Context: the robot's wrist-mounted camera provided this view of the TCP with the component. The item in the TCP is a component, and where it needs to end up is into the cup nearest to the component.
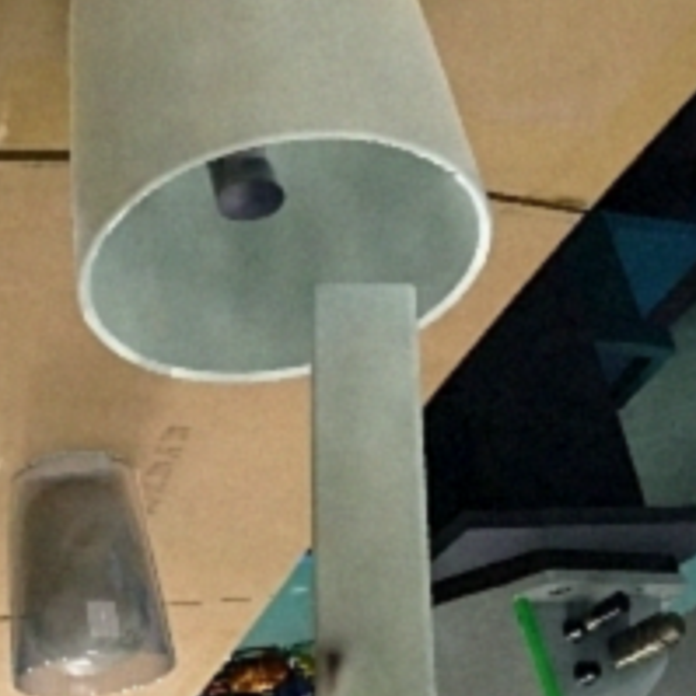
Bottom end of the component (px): [362, 287]
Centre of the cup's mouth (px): [288, 276]
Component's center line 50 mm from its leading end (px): [366, 525]
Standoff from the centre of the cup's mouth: 5.8 mm
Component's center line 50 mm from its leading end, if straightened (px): [416, 519]
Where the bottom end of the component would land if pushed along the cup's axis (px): [356, 263]
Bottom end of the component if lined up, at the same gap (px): [292, 300]
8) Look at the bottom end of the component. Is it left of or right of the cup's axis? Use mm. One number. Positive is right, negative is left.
13.7
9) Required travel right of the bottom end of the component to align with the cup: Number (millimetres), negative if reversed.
-13.7
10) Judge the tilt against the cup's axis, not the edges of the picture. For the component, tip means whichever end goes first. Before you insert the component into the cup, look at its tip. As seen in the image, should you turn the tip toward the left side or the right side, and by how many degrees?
The left side, 10.2 degrees
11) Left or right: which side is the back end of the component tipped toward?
Left
